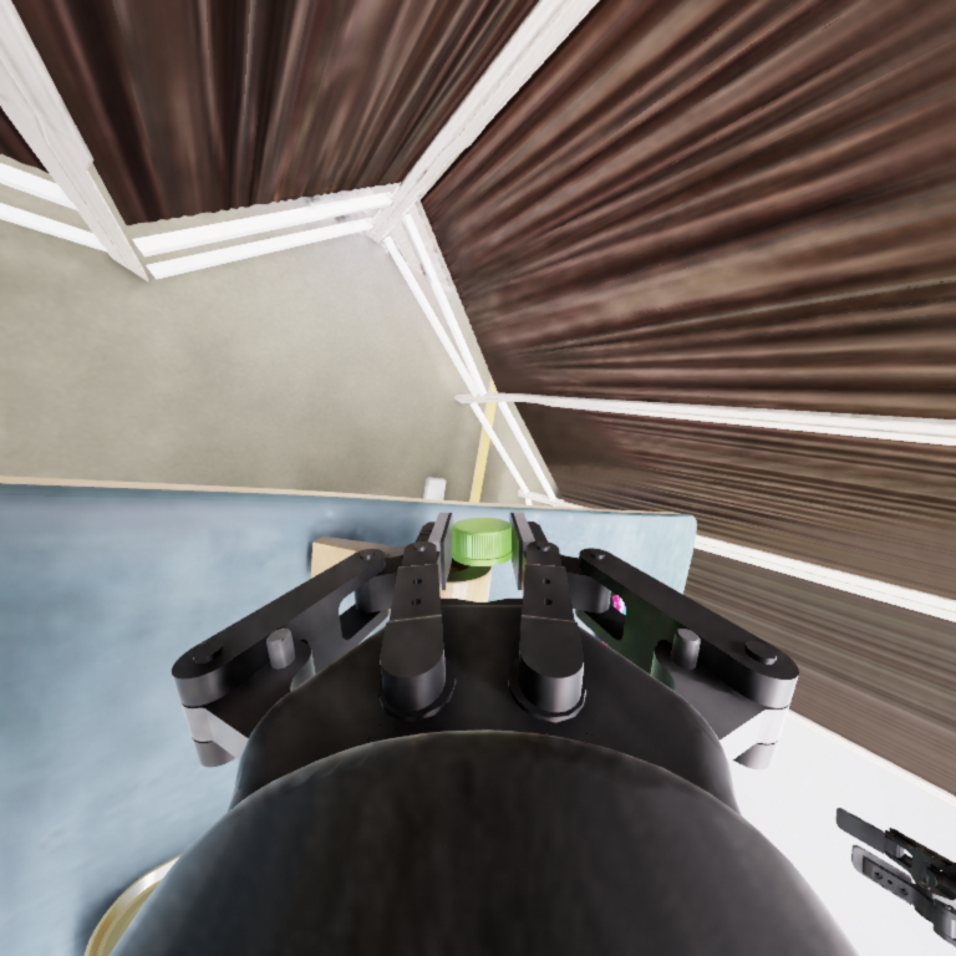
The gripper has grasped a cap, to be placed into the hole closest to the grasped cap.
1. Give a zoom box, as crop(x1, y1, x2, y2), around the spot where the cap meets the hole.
crop(350, 410, 560, 620)
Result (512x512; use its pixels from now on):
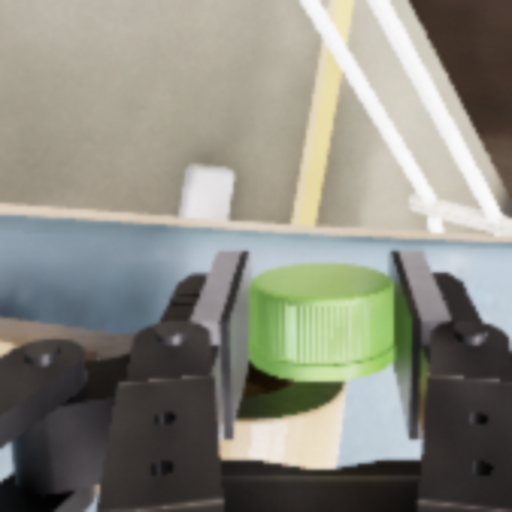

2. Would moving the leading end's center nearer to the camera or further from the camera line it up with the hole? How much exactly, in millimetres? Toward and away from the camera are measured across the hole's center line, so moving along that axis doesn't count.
further, 1 mm

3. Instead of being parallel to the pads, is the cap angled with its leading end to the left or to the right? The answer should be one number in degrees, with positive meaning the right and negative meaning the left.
0

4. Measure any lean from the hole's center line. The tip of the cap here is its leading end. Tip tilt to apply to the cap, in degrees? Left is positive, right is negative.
+7°
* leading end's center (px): (322, 353)
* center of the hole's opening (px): (224, 364)
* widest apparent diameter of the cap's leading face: 146 px
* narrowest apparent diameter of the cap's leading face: 53 px
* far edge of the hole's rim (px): (231, 339)
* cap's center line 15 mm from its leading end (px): (321, 282)
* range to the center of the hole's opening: 16.0 cm
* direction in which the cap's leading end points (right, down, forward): [0.01, 0.99, 0.11]
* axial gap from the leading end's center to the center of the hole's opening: 5 mm
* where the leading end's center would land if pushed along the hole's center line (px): (319, 376)
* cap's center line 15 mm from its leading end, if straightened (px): (331, 282)
